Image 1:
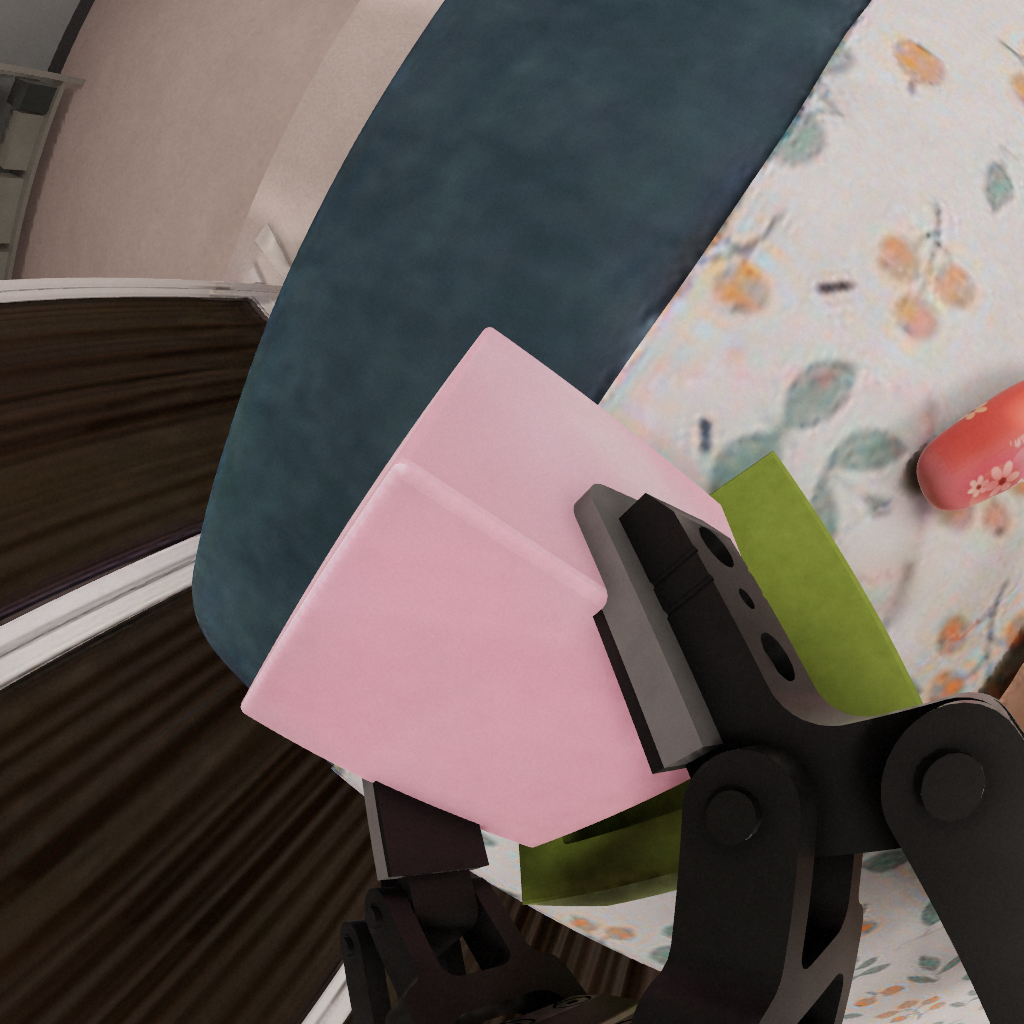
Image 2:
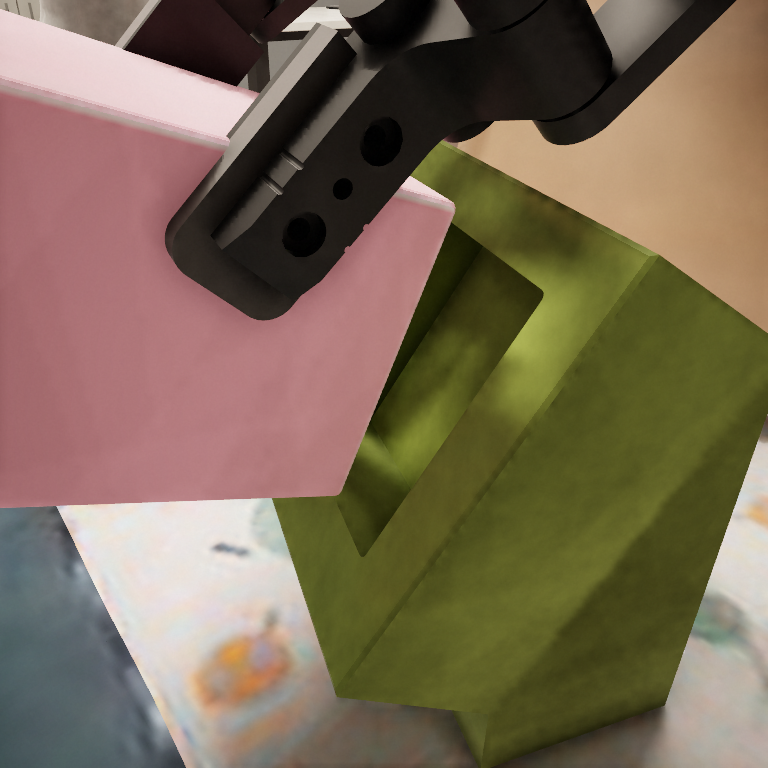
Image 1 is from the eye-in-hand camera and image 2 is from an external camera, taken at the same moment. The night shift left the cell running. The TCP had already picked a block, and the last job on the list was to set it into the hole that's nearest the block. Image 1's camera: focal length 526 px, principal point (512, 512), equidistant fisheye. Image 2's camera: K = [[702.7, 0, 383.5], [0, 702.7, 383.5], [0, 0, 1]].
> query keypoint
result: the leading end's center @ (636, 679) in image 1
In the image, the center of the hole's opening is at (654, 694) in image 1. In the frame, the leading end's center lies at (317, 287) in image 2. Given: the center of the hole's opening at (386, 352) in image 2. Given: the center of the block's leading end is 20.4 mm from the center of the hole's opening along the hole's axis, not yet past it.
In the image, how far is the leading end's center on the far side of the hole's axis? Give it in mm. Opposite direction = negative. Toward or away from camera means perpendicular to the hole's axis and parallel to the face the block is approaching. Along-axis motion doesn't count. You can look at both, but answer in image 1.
-8.0
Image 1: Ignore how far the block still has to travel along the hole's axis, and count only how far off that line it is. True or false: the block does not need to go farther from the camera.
False
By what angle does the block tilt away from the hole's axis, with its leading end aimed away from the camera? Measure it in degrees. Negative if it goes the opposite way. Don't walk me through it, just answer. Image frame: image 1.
-16.7
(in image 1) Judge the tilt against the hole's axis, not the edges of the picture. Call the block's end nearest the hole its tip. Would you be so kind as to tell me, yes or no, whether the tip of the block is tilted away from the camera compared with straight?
No
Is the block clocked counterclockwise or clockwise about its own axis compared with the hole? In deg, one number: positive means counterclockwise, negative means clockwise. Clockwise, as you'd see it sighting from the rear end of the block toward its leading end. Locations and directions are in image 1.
0.2
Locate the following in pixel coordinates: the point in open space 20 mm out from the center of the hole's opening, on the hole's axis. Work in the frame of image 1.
(612, 670)
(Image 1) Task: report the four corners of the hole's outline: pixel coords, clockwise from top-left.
(543, 651), (731, 539), (819, 749), (563, 845)
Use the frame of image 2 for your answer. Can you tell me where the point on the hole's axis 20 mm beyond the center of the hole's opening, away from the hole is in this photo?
(313, 319)
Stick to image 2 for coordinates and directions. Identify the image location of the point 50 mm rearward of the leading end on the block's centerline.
(76, 251)
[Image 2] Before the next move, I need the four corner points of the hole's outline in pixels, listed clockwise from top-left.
(405, 188), (546, 293), (362, 560), (286, 389)
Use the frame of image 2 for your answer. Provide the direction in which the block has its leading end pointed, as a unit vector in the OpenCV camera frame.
[0.80, 0.05, 0.60]
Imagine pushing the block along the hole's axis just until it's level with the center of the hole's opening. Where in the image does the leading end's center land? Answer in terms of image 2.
(390, 321)
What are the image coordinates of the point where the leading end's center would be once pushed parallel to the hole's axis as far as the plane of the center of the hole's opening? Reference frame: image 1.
(678, 703)
